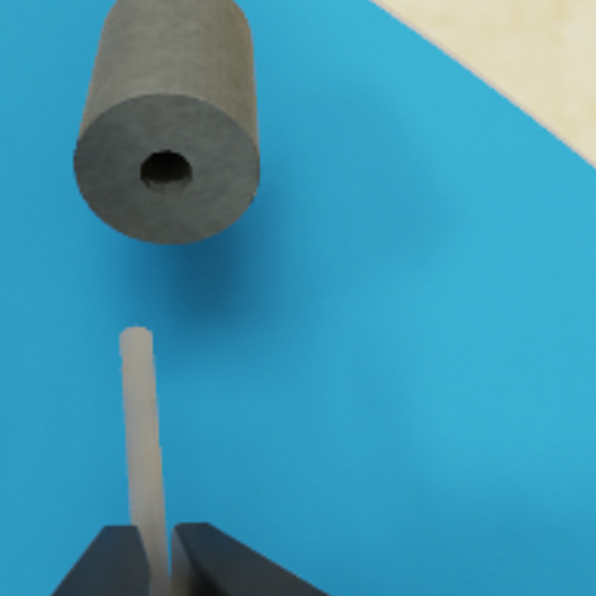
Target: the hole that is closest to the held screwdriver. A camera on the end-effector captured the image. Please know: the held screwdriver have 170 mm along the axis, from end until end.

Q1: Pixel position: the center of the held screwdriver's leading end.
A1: (135, 332)
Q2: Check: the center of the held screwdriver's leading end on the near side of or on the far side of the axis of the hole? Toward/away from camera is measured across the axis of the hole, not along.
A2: Far side
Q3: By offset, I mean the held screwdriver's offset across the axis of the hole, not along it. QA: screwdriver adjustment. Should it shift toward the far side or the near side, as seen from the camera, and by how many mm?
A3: Near side, 8.4 mm
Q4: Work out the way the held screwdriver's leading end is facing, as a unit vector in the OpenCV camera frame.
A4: [-0.03, -0.89, 0.44]
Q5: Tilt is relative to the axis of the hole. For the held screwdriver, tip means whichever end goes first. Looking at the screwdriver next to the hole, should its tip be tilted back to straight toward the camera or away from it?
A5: Its tip should be tilted back away from the camera.
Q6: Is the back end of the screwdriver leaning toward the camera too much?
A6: No
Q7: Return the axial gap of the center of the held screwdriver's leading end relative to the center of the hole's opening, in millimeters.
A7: 25.3 mm
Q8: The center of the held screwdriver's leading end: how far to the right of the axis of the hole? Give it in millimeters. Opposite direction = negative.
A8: -2.1
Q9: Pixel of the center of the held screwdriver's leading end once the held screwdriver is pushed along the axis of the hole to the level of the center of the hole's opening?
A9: (147, 217)
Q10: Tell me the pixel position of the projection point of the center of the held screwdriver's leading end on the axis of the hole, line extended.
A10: (156, 286)
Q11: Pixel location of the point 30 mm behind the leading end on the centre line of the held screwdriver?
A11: (149, 552)
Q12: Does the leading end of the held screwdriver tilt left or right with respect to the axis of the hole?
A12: Left
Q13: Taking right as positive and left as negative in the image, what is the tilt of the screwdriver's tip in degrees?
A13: -9°
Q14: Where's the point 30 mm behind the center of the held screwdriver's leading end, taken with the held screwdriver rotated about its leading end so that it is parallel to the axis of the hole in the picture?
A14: (114, 518)
